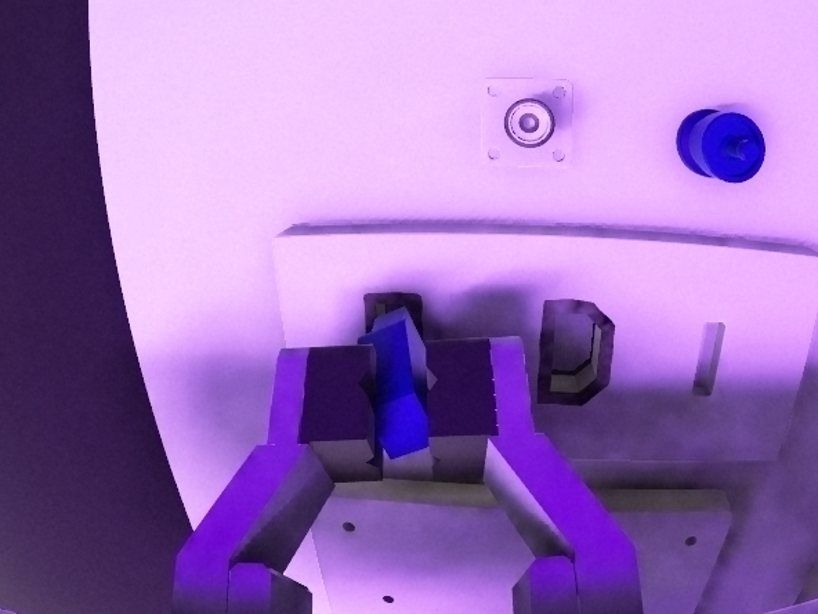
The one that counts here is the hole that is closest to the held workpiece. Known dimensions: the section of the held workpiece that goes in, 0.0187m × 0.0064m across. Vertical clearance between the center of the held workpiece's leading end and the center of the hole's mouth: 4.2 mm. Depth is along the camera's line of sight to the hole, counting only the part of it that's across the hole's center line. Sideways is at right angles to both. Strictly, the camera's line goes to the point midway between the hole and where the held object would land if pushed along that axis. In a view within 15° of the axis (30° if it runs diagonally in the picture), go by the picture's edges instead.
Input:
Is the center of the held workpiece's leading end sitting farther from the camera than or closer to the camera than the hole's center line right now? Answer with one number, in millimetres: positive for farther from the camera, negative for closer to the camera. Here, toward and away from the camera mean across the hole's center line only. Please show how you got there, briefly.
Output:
Leading end at (410, 352), hole at (395, 348)
Gap along the axis ≈ 4.2 mm
Pushed straight in, it lands at (413, 344)
Its miss has a component of 11.4 px closer to the camera
Scale that way ≈ 4.35 px/mm
Offset = 11.4 / 4.35 = 2.6 mm
=> -2.6
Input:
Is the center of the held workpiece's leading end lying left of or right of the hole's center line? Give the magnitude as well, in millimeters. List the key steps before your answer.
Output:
Leading end at (410, 352), hole at (395, 348)
Gap along the axis ≈ 4.2 mm
Pushed straight in, it lands at (413, 344)
Its miss has a component of 15.4 px right
Scale that way ≈ 4.86 px/mm
Offset = 15.4 / 4.86 = 3.2 mm
=> 3.2 mm right
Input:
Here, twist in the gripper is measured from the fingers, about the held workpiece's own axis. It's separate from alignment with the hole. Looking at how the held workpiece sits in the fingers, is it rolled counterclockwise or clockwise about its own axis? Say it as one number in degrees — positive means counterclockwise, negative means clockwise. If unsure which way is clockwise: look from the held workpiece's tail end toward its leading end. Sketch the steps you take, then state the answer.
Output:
Across its leading end, its midline runs from (395, 358) to (425, 346)
Square in the fingers, that would run from (394, 353) to (426, 351)
So it's rolled about 21° counterclockwise
=> 21
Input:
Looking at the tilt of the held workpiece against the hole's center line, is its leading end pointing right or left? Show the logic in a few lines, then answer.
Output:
Leading end at (410, 352)
20 mm back along its center line: (404, 404)
If it were straight, that would be at (389, 403)
The difference has a component of 14.6 px right
At about 6.05 px/mm, that's 14.6 / 6.05 = 2.4 mm
Its tail end leans asin(2.4 / 20) = 7° that way, so its leading end points left
=> left
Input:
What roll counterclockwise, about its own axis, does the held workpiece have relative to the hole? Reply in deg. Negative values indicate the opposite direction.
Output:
22
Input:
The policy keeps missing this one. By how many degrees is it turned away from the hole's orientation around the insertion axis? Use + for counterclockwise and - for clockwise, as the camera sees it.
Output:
22°
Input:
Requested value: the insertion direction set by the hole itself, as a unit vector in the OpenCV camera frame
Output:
[0.13, -0.44, 0.89]
